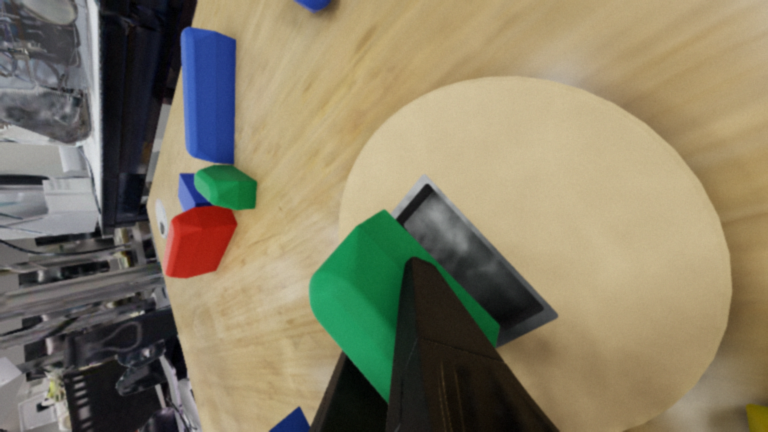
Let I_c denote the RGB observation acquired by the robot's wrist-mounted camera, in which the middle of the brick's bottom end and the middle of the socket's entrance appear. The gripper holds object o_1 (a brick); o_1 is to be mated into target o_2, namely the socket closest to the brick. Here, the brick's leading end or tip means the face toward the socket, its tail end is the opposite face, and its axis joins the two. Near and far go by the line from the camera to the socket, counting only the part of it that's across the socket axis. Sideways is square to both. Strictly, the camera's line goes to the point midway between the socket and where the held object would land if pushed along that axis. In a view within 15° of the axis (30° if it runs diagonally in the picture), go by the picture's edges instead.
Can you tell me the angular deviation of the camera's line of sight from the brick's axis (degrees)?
44
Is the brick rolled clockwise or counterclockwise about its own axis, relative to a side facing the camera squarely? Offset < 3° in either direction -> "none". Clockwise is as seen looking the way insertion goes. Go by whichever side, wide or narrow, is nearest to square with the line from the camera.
Clockwise
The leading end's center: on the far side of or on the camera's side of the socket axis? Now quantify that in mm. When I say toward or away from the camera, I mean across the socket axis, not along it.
14.1 mm to the far side
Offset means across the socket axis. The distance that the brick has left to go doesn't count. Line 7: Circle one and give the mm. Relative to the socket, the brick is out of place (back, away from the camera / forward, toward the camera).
Back, away from the camera, 14.1 mm
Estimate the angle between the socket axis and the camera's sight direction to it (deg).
28
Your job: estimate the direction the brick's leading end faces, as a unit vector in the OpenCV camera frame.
[0.52, -0.35, 0.78]
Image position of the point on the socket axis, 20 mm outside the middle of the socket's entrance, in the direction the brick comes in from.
(430, 276)
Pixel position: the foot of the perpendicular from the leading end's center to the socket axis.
(441, 269)
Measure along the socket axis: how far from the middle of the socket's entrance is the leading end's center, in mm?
10.6 mm
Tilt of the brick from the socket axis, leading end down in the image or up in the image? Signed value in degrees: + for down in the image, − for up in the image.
-13
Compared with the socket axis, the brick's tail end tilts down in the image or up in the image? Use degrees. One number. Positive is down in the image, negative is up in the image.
+13
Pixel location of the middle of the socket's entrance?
(451, 261)
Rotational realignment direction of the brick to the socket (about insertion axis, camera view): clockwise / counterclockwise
counterclockwise
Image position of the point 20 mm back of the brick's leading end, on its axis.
(394, 312)
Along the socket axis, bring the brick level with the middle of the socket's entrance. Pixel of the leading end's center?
(428, 274)
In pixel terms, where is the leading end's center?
(416, 282)
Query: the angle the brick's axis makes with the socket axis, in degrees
14
